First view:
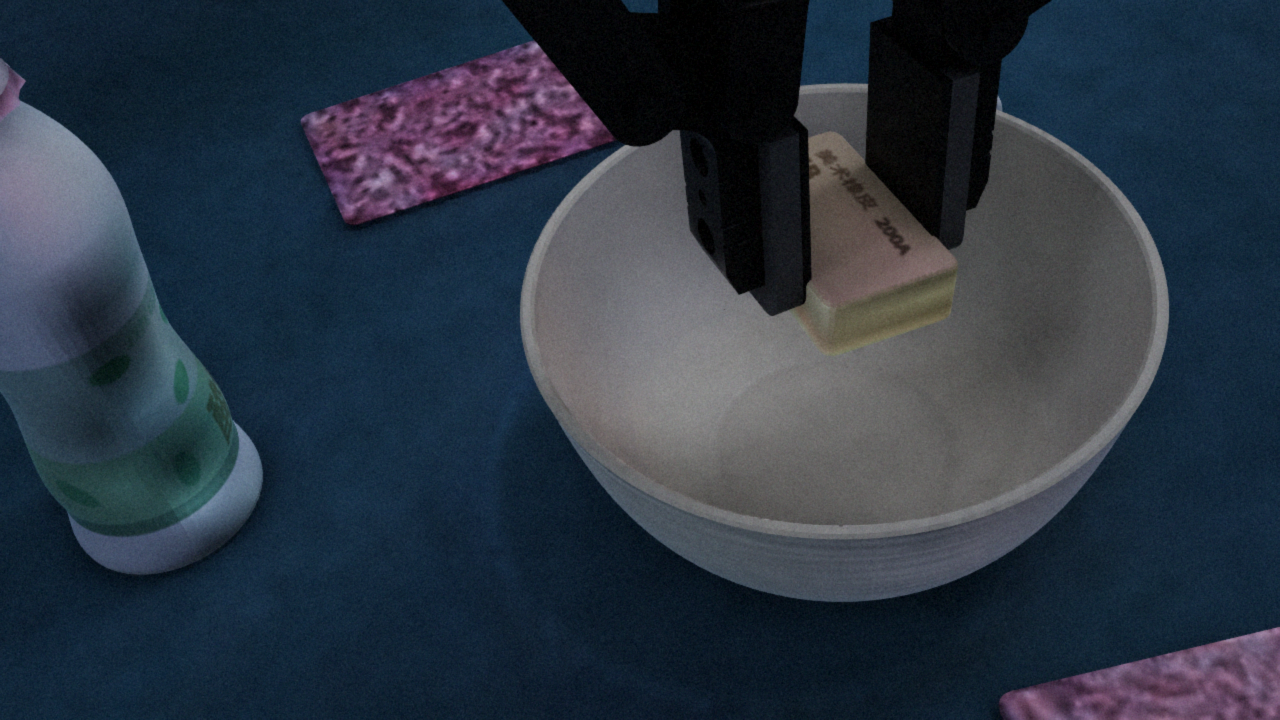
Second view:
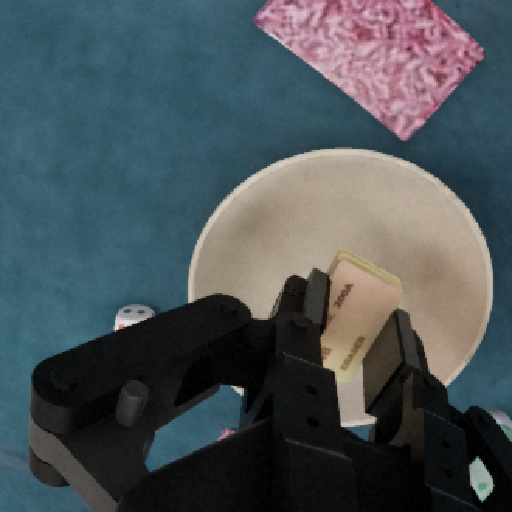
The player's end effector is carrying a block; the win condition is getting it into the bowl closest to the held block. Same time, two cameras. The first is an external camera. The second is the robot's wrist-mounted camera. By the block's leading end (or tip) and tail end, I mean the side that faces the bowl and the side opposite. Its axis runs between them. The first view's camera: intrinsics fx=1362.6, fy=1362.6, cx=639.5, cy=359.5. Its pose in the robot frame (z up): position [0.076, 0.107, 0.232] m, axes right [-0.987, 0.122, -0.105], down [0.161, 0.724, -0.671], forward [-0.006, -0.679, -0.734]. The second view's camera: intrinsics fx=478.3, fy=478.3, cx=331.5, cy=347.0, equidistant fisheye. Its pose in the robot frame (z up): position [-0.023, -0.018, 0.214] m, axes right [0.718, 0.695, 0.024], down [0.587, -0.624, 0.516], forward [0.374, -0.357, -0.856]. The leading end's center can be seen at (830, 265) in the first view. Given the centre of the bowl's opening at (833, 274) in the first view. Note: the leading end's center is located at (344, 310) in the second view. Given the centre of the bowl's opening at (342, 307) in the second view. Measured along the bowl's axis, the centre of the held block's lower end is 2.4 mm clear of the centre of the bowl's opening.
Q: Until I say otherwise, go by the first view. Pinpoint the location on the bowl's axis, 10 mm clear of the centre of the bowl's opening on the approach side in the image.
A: (833, 233)
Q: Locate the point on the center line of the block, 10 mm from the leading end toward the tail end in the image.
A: (833, 224)
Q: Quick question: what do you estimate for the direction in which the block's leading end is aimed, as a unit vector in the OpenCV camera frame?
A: [0.05, 0.68, 0.73]
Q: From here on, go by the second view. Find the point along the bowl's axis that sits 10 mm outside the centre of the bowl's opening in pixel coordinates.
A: (343, 319)
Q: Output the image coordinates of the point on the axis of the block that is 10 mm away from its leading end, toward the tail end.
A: (344, 323)
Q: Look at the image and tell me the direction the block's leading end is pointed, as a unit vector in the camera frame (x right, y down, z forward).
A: [0.01, -0.49, 0.87]
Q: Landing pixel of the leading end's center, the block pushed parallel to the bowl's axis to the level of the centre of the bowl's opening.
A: (344, 308)
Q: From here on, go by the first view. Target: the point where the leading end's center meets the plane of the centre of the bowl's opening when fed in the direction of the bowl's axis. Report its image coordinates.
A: (830, 275)
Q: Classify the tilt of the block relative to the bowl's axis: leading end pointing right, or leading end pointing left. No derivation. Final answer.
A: left
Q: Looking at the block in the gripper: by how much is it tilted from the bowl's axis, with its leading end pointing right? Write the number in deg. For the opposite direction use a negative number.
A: -3
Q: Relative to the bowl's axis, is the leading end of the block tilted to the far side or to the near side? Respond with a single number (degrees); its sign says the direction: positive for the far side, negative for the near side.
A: -1
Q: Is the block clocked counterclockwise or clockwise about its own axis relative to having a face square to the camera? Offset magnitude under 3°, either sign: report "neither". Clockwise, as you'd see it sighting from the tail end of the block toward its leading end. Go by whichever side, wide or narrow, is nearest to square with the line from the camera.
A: counterclockwise
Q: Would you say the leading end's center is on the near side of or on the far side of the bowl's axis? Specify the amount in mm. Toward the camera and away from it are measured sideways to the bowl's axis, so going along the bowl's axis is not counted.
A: near side, 0.3 mm
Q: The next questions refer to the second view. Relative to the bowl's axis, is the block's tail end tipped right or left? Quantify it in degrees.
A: left, 2°
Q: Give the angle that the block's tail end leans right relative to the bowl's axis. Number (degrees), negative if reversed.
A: -2
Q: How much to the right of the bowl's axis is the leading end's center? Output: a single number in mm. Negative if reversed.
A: +0.5
